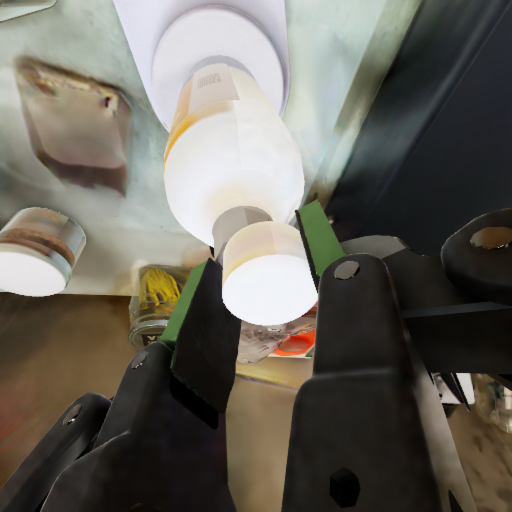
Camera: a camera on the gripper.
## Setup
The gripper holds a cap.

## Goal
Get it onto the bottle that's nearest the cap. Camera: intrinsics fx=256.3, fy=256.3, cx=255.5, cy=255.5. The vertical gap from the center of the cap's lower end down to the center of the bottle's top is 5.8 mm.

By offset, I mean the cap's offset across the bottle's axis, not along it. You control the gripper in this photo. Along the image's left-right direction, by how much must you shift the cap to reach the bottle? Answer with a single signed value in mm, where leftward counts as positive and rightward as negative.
+7.2 mm

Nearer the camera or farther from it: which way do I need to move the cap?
Farther from it.

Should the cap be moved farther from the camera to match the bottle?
Yes

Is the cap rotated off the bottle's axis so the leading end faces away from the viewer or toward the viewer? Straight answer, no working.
away
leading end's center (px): [266, 257]
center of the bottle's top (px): [248, 259]
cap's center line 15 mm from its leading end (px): [271, 286]
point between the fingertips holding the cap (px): [265, 260]
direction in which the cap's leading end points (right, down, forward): [-0.08, -0.63, 0.77]
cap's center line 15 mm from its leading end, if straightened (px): [273, 288]
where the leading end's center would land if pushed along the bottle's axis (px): [264, 247]
